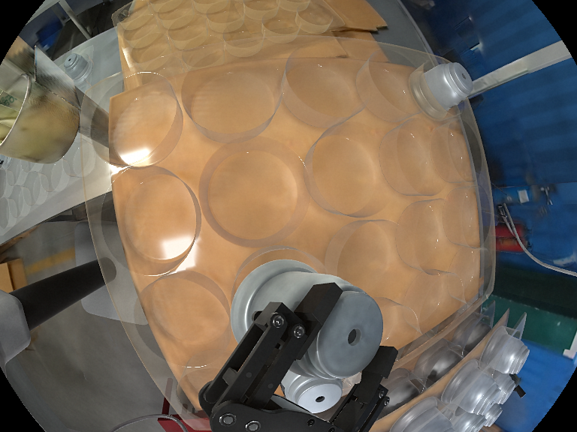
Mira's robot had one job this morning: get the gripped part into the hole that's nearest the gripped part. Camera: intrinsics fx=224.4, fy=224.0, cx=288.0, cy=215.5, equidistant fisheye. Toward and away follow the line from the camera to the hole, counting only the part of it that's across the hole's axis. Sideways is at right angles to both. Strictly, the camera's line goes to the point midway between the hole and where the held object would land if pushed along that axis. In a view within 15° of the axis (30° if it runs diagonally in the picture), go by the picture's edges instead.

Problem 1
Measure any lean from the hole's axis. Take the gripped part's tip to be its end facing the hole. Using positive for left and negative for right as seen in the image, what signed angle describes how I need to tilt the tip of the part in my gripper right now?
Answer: -19.6°
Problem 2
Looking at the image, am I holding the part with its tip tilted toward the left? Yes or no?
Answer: Yes
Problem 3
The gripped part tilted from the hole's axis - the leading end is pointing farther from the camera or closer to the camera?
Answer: Farther
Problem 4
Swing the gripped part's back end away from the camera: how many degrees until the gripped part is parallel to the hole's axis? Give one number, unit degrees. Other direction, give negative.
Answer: +6.2
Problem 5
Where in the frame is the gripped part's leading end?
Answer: (284, 313)
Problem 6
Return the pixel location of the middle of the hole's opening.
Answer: (285, 301)
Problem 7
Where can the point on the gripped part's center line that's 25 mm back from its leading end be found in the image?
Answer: (300, 319)
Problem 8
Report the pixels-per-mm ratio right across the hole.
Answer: 1.1
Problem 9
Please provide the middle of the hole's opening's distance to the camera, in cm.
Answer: 21.6 cm
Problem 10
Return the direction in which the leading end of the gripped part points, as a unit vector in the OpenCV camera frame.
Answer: [-0.46, 0.21, 0.86]
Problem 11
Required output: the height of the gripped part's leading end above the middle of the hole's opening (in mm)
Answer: 26.8
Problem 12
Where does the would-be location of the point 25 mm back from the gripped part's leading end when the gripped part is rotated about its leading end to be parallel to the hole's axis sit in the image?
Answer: (291, 328)
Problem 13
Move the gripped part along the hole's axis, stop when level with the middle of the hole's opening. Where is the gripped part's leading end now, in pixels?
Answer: (279, 301)
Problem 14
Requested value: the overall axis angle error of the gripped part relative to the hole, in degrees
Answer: 20.5
